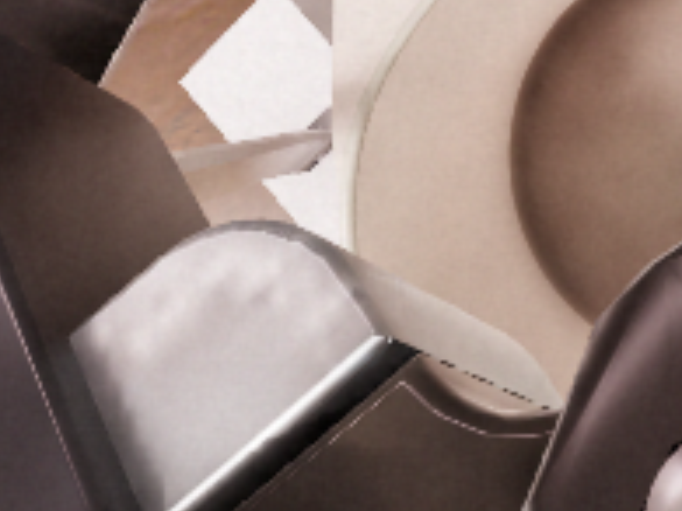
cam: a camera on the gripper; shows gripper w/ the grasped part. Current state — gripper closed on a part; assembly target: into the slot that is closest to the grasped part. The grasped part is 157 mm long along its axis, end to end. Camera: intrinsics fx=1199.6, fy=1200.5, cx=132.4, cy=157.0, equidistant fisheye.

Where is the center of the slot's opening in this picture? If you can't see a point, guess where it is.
[318, 139]

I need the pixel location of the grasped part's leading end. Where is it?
[313, 151]

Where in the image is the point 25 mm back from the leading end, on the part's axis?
[275, 162]

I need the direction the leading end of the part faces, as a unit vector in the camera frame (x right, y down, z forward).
[0.37, -0.07, 0.93]

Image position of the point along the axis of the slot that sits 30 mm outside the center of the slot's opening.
[248, 152]

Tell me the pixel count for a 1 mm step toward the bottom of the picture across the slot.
5.9

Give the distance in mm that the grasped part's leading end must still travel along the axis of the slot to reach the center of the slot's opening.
3.1 mm

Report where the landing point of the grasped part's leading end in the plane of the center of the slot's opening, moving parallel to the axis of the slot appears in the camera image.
[319, 150]

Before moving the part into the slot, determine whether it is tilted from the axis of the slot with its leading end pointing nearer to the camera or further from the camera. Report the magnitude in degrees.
7.6° further

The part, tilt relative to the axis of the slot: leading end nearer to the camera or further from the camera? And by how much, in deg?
7.6° further

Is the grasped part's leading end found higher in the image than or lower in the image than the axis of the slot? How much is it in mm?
1.8 mm lower

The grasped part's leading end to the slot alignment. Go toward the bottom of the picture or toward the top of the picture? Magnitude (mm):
1.8 mm up
